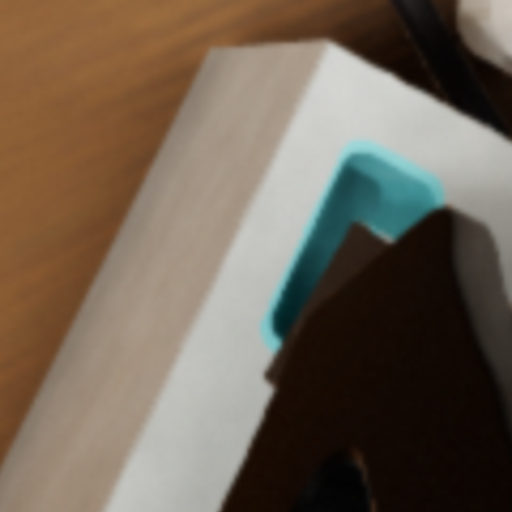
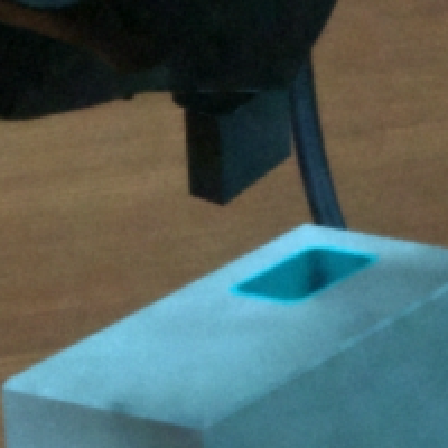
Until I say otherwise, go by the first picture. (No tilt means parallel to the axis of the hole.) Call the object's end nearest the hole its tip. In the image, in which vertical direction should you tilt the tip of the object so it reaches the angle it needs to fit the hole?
Down
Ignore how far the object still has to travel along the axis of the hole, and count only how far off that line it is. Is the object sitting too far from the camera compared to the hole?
No
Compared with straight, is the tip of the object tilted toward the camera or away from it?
The tip is tilted 5° toward the camera.
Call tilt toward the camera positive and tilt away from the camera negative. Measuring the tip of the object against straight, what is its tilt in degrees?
+5°
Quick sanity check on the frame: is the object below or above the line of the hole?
Below
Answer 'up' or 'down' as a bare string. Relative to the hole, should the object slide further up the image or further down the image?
up
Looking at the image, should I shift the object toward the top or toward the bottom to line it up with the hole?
Shift it toward the top of the image.
